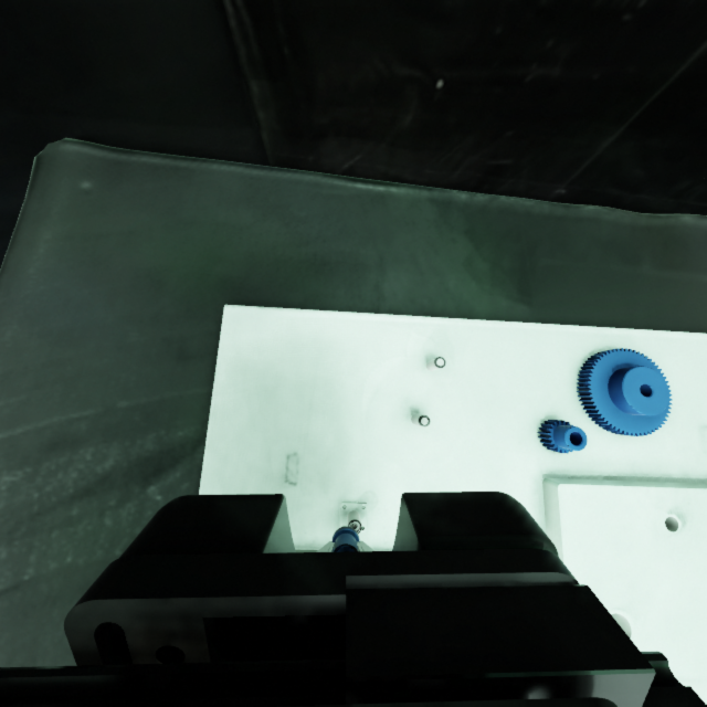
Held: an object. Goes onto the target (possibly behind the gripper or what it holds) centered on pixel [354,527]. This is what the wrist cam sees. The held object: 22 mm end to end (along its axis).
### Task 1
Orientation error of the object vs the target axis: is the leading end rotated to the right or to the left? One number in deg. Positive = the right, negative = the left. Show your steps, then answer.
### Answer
Leading end at (345, 540)
10 mm back along its center line: (345, 552)
If it were straight, that would be at (346, 550)
The difference has a component of 0.8 px to the left
At about 2.06 px/mm, that's 0.8 / 2.06 = 0.4 mm
Its tail end leans asin(0.4 / 10) = 2° that way, so its leading end points to the right
Answer: 2
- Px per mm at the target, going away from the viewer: 1.8
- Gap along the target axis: 21.4 mm
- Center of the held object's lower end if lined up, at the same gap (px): (357, 546)
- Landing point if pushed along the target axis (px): (345, 522)
